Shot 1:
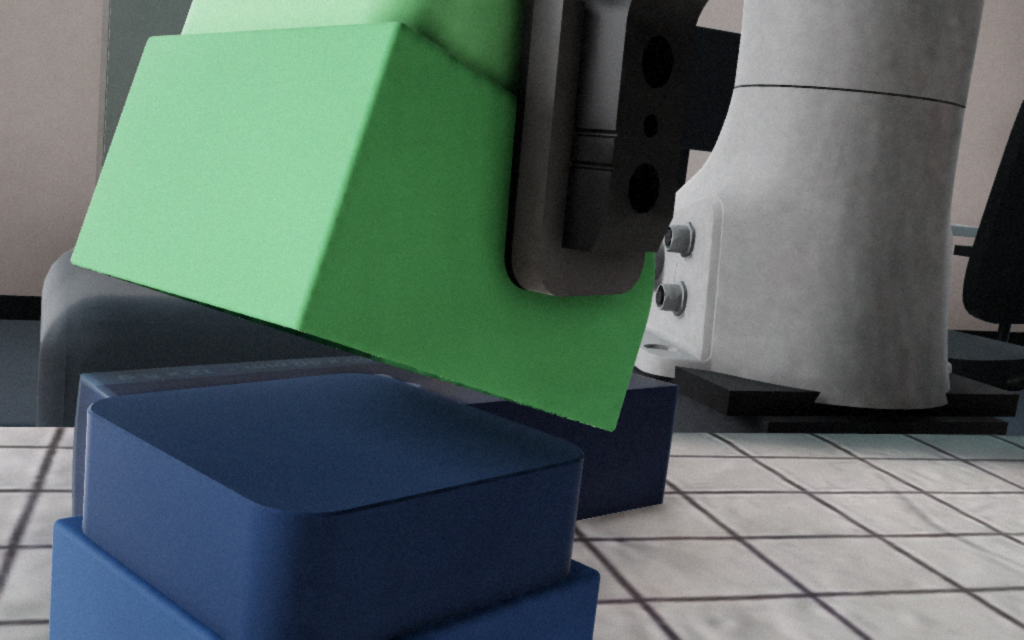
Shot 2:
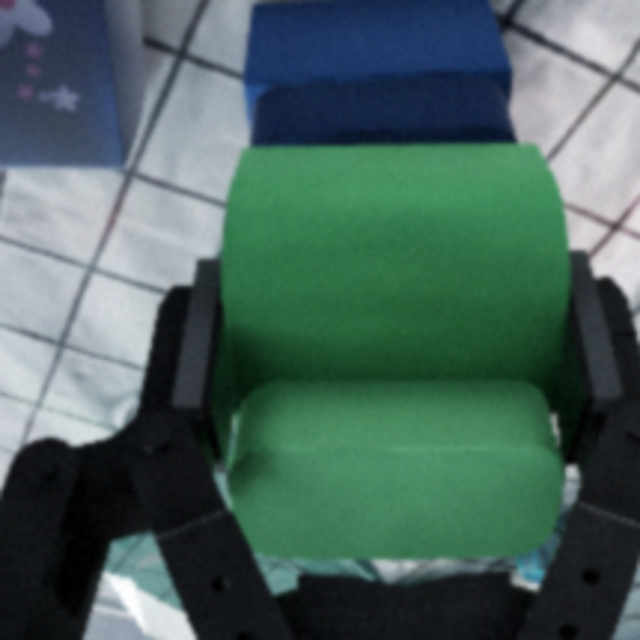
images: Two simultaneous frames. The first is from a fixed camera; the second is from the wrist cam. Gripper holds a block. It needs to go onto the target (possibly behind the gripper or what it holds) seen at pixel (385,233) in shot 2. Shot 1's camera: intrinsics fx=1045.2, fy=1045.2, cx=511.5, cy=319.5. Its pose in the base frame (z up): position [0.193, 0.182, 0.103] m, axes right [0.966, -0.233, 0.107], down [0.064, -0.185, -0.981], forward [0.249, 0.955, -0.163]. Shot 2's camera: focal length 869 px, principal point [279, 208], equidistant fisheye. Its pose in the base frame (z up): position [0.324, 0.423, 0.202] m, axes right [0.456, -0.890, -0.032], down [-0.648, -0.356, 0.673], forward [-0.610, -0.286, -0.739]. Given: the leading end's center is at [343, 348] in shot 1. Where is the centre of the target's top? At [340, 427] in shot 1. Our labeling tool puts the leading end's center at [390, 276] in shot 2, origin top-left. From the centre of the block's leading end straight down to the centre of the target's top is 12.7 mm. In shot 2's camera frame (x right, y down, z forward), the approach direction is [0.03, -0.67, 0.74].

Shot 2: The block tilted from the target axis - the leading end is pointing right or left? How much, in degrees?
Right, 1°

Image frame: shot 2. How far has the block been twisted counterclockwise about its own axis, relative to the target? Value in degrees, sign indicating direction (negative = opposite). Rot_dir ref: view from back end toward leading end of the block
-1

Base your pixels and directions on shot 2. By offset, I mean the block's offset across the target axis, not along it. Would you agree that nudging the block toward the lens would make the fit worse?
No

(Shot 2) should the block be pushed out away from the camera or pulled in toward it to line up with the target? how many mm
pulled in toward the camera, 0.9 mm

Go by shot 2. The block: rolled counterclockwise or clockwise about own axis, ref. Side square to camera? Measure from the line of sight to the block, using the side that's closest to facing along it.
Clockwise

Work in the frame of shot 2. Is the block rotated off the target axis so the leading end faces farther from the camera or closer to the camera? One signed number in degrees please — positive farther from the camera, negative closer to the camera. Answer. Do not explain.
18

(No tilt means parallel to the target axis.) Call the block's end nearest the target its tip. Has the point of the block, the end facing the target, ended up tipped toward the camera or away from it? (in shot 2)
Away from it
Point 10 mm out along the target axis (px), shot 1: [345, 364]
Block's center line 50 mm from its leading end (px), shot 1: [441, 45]
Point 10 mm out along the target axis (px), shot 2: [388, 264]
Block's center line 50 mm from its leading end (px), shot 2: [397, 415]
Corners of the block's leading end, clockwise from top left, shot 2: [241, 146], [538, 142], [517, 386], [260, 389]
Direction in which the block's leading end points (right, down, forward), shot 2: [0.08, -0.42, 0.91]
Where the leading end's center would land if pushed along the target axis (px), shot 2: [387, 236]
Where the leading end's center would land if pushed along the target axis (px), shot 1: [336, 428]
